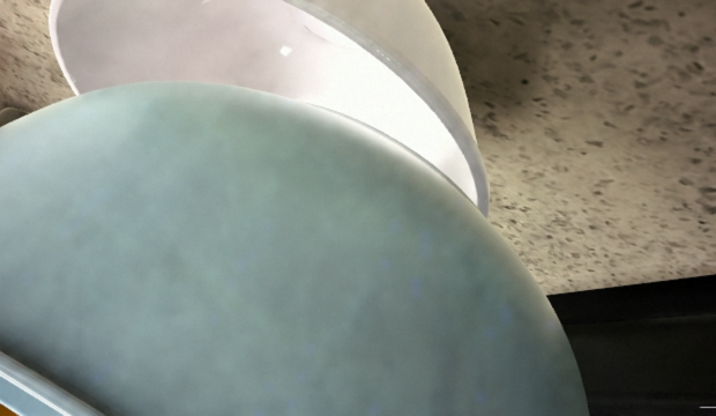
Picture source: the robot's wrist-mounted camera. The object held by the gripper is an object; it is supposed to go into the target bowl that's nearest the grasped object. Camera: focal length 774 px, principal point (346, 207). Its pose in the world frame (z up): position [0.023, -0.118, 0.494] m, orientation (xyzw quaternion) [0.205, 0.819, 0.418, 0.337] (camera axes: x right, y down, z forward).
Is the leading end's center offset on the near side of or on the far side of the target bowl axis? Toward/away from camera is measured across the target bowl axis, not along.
Near side
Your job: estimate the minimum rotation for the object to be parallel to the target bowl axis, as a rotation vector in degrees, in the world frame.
[-5, -4, 0]
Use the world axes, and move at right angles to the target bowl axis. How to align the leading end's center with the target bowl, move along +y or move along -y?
-y
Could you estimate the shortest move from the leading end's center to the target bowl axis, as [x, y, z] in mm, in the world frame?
[28.0, -18.7, 0.0]
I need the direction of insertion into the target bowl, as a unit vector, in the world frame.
[0.00, 0.00, -1.00]
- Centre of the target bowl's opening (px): (262, 140)
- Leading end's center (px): (357, 210)
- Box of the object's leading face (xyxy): [221, 94, 507, 303]
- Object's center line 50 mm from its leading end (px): (254, 378)
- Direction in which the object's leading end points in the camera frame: [0.48, -0.77, 0.42]
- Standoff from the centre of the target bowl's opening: 12.4 mm
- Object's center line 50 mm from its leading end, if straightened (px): (276, 390)
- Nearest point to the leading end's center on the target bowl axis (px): (242, 176)
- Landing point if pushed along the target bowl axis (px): (375, 171)
